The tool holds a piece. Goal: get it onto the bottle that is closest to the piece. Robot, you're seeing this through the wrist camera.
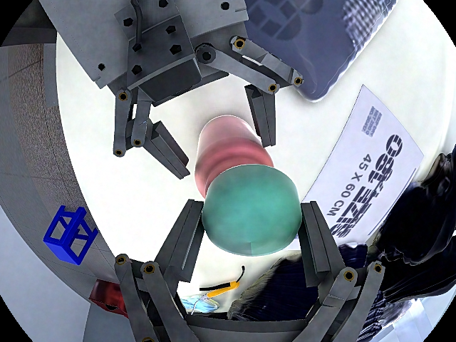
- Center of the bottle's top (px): [239, 193]
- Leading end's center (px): [252, 200]
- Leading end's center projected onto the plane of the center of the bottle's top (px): [250, 192]
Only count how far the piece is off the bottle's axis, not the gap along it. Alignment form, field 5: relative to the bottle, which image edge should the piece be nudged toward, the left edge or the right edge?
Left edge
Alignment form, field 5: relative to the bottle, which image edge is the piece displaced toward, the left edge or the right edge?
Right edge
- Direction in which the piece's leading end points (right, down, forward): [0.13, -0.55, 0.83]
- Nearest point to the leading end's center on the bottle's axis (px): [241, 201]
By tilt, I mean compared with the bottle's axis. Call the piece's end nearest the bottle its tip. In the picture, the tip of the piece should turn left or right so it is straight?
left
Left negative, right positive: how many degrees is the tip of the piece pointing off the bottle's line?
13°
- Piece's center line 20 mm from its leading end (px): [251, 218]
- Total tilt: 13°
